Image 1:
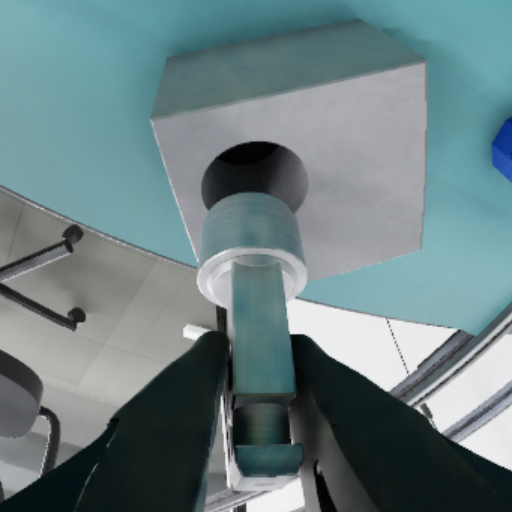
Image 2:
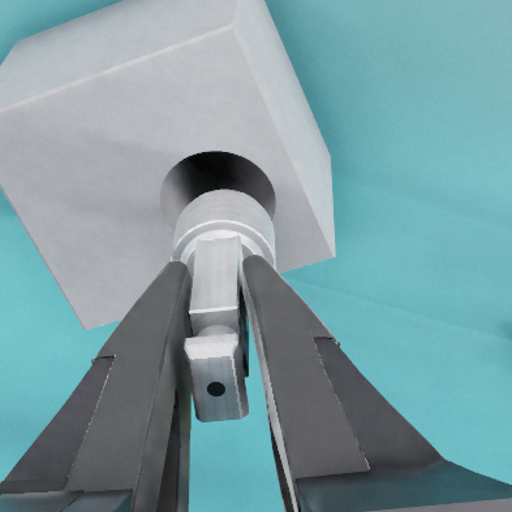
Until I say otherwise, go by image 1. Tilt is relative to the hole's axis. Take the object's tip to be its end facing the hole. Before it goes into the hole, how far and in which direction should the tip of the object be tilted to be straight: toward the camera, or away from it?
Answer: 4° away from the camera
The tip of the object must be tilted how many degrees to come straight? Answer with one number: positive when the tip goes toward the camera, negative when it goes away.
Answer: -4°
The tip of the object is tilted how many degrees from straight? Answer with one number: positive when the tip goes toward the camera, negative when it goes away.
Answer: +4°
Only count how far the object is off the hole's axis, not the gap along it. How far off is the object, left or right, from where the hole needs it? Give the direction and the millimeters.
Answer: 2.9 mm left
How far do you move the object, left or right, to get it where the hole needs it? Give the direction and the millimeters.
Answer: 2.9 mm right
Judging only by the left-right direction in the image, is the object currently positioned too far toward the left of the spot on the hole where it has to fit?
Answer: Yes
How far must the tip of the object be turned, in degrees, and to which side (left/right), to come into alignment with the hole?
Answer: 4 degrees, left
